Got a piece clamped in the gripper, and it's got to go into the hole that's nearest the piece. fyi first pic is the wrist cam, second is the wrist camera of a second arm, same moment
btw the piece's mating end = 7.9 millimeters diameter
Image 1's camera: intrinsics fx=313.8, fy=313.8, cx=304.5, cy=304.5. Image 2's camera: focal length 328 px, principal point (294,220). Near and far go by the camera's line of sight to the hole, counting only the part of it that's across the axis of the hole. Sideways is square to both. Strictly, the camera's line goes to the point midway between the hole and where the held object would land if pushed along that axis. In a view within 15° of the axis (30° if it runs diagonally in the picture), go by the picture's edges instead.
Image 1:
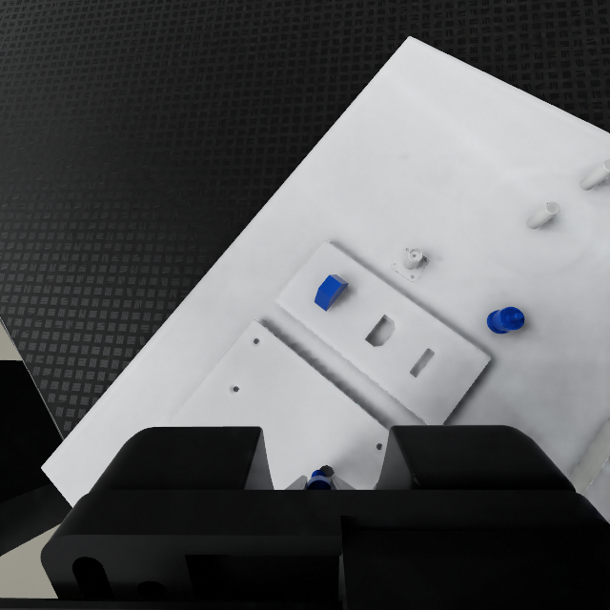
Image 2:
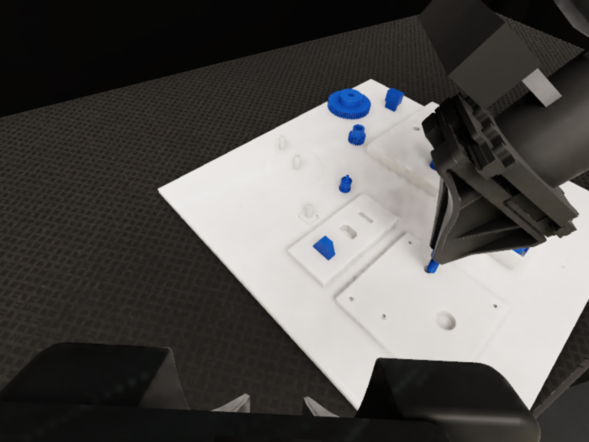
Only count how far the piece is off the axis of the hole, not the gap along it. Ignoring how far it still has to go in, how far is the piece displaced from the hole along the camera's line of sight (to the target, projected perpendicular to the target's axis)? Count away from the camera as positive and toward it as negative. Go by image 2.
-3.0 mm

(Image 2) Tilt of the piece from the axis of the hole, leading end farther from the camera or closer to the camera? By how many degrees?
Closer, 3°

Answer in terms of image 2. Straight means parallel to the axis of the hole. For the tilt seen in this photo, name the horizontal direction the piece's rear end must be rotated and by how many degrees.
Right, 6°

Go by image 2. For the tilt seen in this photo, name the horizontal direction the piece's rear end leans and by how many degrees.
Left, 6°
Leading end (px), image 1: (318,477)
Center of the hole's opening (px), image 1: (326,474)
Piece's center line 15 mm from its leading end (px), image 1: (319,486)
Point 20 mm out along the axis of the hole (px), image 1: (324,487)
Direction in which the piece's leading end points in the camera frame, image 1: [0.03, 0.25, 0.97]
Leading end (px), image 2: (431,270)
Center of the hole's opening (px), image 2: (428,269)
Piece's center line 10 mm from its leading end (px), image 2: (434,263)
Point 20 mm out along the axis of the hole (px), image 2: (436,257)
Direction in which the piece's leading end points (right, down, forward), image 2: [0.00, 0.70, 0.71]
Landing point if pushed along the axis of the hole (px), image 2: (428,272)
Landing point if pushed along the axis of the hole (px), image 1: (319,474)

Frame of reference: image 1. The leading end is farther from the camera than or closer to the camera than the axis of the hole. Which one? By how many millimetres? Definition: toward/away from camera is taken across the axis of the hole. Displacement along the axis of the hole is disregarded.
Farther, 1.2 mm
